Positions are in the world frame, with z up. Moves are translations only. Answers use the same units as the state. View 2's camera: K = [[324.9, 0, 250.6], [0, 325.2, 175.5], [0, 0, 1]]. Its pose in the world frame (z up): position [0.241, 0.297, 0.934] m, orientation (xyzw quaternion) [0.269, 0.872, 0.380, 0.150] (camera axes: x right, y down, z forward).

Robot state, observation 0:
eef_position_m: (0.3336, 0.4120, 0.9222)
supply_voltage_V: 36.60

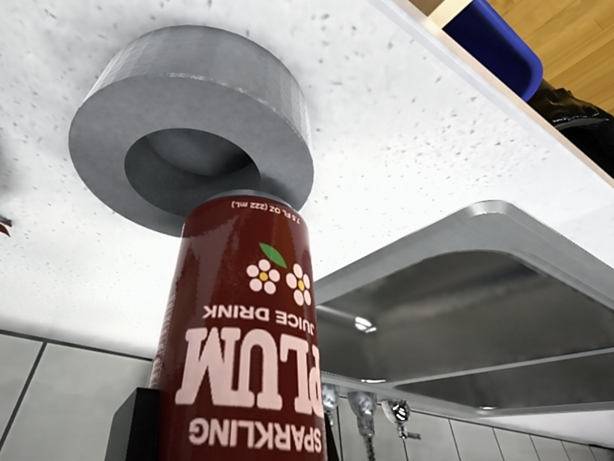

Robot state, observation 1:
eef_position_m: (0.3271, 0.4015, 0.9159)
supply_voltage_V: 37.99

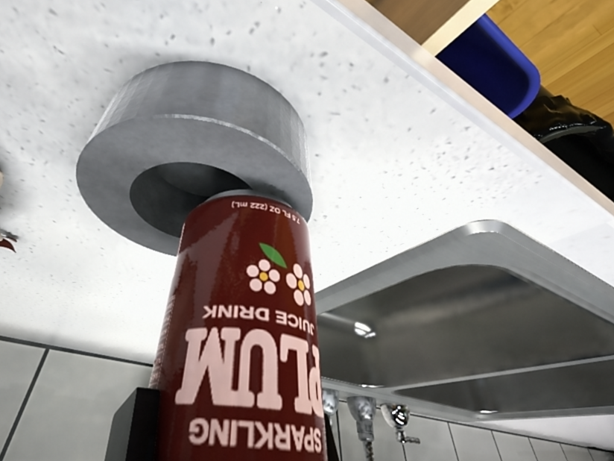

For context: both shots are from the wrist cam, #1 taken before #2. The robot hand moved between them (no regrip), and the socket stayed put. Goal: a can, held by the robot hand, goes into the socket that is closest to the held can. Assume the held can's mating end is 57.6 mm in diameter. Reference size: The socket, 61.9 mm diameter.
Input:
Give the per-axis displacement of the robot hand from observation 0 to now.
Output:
(-0.0065, -0.0105, -0.0063)
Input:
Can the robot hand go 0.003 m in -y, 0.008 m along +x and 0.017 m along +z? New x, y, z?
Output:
(0.3351, 0.3985, 0.9329)
